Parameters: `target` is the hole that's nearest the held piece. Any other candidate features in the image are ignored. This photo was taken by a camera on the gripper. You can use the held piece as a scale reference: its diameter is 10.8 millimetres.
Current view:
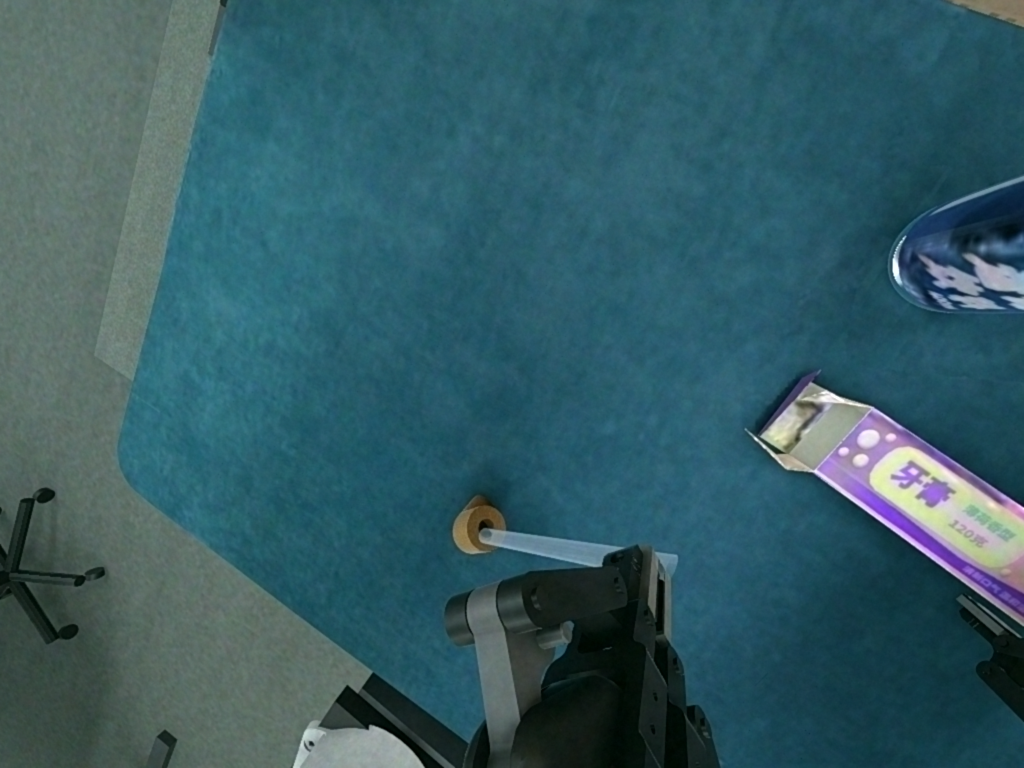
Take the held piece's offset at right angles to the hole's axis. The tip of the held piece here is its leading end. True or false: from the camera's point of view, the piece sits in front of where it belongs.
True
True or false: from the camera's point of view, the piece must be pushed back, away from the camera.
True
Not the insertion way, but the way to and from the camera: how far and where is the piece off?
7.4 mm too close to the camera
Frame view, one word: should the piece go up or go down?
up
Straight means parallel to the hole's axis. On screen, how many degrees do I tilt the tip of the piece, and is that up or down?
7.9°, down
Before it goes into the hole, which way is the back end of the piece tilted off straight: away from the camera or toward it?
The back end is tilted 3.2° toward the camera.
